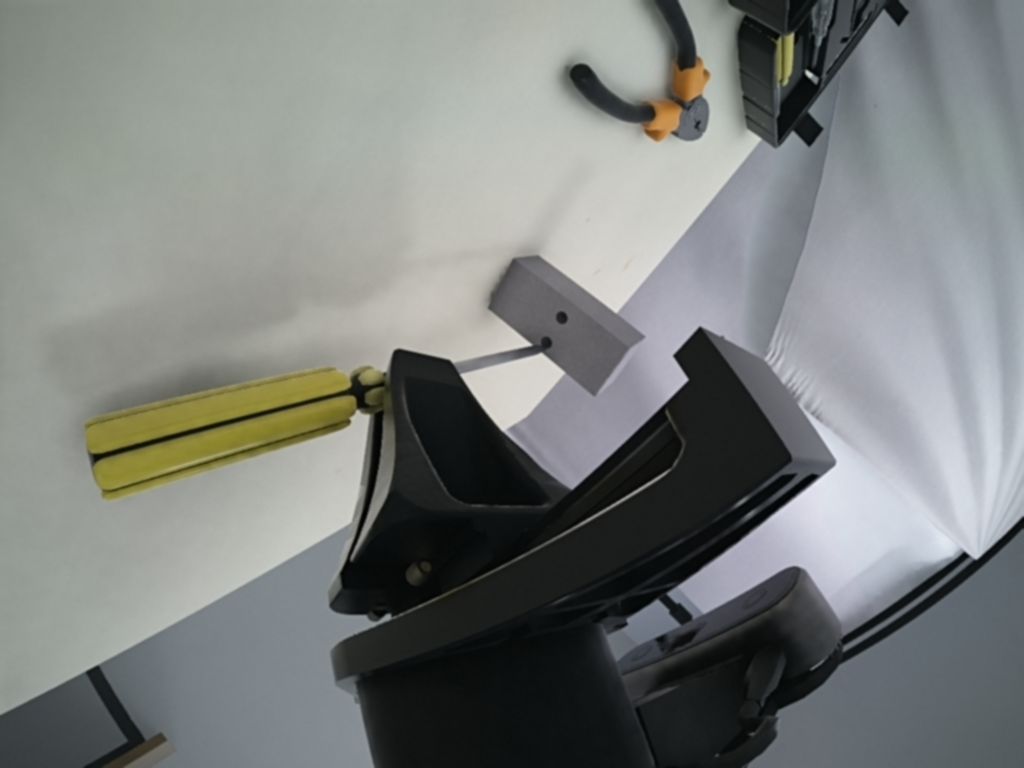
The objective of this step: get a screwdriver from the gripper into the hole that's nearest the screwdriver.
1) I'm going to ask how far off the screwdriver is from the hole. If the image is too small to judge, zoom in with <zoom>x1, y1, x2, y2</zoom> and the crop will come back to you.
<zoom>490, 290, 590, 390</zoom>
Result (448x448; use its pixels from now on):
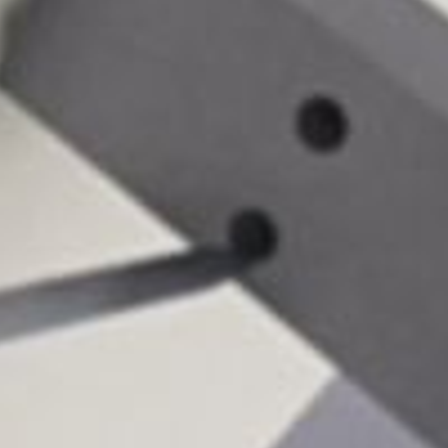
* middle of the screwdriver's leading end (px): [250, 258]
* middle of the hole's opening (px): [253, 235]
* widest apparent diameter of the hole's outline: 57 px
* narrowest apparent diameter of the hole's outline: 49 px
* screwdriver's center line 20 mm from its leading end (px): [137, 284]
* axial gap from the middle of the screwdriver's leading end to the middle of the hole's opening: 1.7 mm
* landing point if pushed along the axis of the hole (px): [258, 254]
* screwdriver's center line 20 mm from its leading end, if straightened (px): [149, 306]
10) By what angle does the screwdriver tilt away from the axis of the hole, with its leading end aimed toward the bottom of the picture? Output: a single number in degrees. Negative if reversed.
+6.8
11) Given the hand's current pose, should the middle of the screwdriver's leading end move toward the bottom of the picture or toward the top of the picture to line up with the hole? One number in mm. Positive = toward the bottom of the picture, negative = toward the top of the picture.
-2.0
